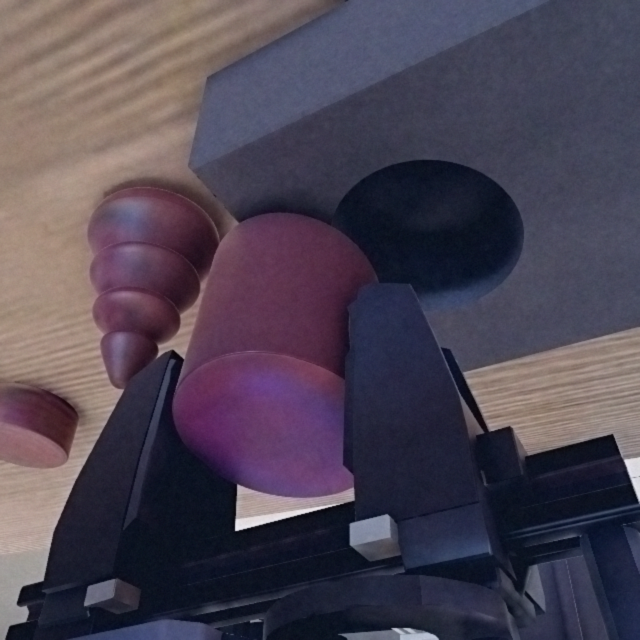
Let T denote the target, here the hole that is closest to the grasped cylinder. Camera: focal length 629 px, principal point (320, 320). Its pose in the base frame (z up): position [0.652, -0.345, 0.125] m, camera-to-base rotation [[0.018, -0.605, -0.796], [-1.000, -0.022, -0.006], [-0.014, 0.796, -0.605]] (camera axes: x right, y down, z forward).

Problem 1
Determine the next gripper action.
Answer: Swing the grasped cylinder's back end 10.2° to the far side, pivoting on its leading end. Move the grasped cylinder 28 mm right and 7 mm to the near side. Then guide it straight in.
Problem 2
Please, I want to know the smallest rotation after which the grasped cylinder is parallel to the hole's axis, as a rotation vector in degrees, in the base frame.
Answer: [1, -10, 0]
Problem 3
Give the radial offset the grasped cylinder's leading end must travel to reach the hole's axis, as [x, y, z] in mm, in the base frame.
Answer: [9.8, -27.4, 0.0]
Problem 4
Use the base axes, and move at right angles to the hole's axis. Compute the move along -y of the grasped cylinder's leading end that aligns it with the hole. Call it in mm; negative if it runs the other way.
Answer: +27
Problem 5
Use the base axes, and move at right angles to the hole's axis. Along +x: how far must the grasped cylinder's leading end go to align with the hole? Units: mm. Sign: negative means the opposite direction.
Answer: +10
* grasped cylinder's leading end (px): (297, 289)
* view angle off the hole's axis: 46.6°
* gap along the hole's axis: 5 mm
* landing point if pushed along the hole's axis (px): (298, 272)
